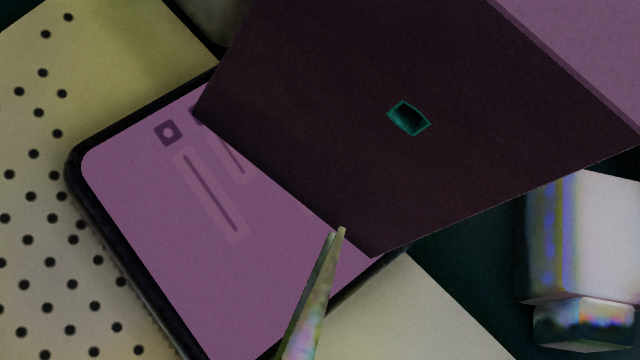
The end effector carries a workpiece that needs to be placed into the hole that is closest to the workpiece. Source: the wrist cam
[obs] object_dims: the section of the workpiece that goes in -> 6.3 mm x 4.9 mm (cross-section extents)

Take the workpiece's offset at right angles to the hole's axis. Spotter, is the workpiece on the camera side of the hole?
No
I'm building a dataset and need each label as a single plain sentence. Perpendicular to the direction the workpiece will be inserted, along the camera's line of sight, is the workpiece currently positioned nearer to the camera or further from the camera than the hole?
It is positioned further from the camera.
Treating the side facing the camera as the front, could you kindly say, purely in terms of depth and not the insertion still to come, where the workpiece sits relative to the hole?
Behind it
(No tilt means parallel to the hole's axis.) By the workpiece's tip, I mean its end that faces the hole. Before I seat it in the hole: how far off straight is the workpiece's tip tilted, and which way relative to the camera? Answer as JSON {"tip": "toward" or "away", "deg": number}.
{"tip": "toward", "deg": 5}
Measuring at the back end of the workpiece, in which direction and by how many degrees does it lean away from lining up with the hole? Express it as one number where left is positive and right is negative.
-15°
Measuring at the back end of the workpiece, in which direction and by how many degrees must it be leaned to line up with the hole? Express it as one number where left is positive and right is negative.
+15°
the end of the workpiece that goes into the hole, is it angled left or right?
left
